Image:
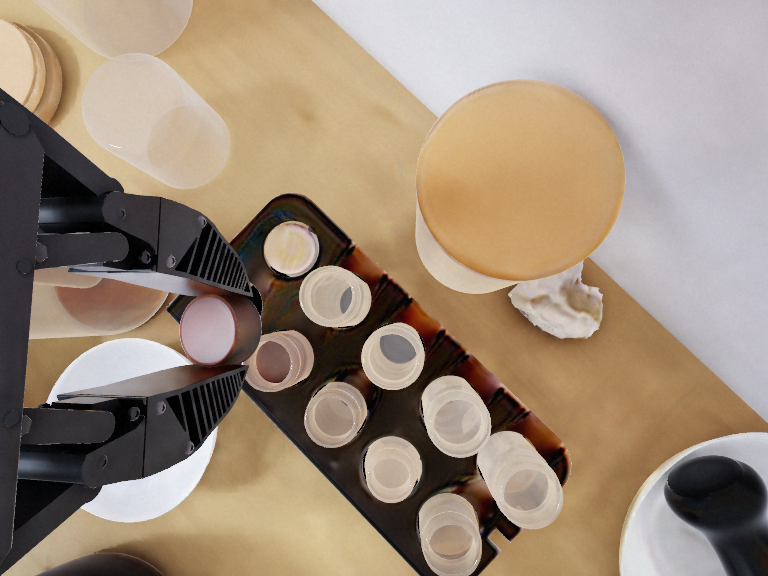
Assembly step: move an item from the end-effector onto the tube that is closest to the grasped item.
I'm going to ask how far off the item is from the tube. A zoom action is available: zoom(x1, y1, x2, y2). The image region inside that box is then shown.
zoom(140, 180, 370, 410)
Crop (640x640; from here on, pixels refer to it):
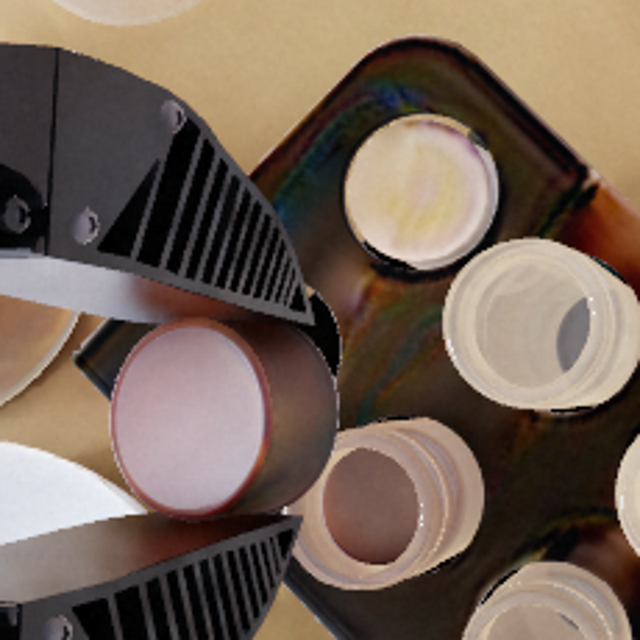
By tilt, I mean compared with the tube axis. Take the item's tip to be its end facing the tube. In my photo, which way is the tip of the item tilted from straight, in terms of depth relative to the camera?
Toward the camera
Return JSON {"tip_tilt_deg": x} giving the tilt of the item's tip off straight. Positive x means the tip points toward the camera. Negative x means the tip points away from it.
{"tip_tilt_deg": 15}
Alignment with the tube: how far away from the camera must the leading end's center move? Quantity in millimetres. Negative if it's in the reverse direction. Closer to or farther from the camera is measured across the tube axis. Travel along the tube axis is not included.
-7.8
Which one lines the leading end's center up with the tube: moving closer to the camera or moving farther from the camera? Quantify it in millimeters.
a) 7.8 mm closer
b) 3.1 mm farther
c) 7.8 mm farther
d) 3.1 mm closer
a
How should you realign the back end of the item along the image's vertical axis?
Tilt it down
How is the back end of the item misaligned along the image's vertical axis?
Tilted up
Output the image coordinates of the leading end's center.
(256, 415)
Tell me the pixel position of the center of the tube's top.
(354, 511)
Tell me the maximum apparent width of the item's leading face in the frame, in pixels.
199 px
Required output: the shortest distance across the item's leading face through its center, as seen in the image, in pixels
163 px
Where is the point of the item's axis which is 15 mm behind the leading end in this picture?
(186, 417)
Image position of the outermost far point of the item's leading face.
(177, 432)
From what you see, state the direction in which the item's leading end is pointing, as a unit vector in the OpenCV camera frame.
[0.33, 0.07, 0.94]
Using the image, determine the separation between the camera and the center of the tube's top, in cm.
20.6 cm
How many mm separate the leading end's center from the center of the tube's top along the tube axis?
14.9 mm
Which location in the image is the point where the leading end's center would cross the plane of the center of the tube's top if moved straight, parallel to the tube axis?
(294, 412)
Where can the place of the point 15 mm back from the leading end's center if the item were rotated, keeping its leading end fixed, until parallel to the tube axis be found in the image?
(212, 417)
